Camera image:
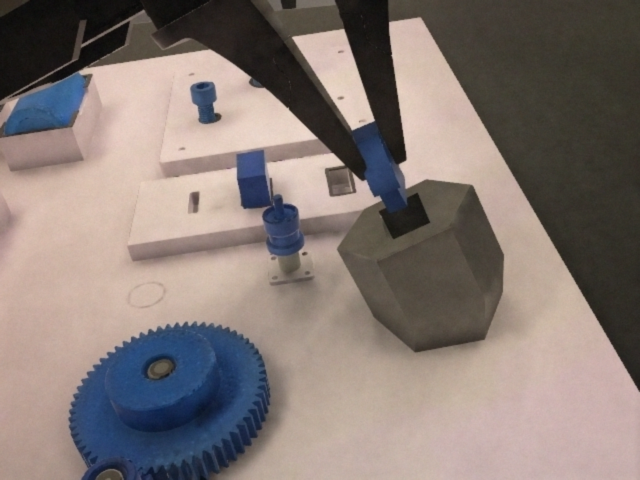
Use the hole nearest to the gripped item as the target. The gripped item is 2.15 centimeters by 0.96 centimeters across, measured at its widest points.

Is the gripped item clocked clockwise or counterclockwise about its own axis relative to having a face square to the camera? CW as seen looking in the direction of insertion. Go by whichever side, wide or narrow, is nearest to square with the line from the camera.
Clockwise
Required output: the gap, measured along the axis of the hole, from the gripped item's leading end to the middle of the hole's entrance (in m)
0.0059
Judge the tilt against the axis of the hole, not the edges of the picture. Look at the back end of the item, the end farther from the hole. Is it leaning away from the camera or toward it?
Toward it
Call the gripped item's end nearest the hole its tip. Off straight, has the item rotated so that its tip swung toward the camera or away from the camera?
Away from the camera
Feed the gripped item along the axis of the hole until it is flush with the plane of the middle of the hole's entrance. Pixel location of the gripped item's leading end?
[404, 209]
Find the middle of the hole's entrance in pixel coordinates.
[403, 216]
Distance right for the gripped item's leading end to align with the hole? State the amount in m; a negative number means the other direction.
-0.0014
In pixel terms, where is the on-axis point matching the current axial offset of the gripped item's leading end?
[395, 202]
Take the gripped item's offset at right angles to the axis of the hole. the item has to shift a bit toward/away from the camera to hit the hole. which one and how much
toward, 5.3 mm
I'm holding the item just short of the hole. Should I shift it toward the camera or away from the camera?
I should shift it toward the camera.
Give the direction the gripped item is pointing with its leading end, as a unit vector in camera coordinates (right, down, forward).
[0.45, 0.72, 0.52]
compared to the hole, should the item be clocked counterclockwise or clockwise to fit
counterclockwise
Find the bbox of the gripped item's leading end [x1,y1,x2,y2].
[387, 176, 407, 213]
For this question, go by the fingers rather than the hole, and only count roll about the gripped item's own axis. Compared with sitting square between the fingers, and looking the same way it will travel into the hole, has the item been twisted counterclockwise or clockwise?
clockwise
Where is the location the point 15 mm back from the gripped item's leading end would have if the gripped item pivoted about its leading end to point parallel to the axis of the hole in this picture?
[378, 157]
